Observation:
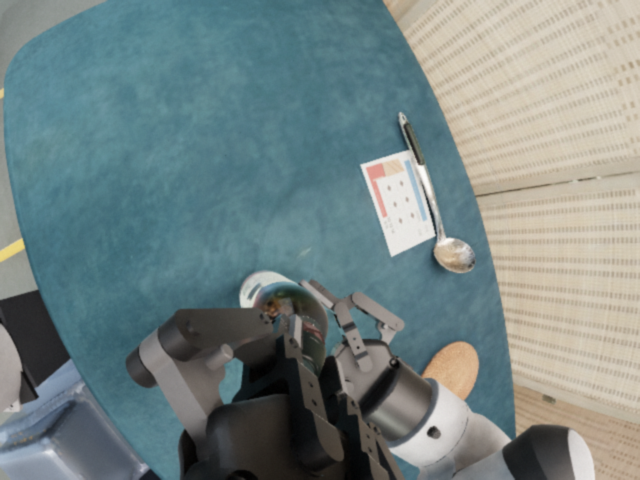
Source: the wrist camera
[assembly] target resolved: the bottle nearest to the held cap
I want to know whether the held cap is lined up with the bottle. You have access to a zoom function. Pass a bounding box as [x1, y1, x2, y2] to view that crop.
[250, 280, 370, 400]
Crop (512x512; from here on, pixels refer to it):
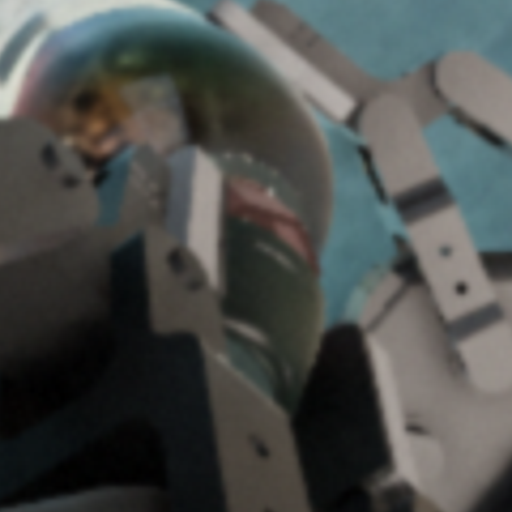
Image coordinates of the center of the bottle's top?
(246, 277)
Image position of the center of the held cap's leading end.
(224, 292)
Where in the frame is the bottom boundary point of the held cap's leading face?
(236, 366)
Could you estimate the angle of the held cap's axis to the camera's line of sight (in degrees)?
44.6°
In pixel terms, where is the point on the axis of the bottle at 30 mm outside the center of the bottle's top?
(309, 348)
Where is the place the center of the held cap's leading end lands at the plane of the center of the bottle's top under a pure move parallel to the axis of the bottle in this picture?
(195, 256)
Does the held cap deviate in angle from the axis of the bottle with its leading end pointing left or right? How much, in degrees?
right, 30.8°
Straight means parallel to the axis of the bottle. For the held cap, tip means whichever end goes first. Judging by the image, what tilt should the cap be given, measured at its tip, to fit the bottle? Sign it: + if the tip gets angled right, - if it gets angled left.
-30.8°
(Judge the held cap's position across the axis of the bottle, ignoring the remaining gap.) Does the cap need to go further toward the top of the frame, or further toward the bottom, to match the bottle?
Further toward the bottom
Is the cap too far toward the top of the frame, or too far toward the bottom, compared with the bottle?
Too far toward the top
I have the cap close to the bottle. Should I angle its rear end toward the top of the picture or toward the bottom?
Top
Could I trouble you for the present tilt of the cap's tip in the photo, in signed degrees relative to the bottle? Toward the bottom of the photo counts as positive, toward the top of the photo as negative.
-20.3°
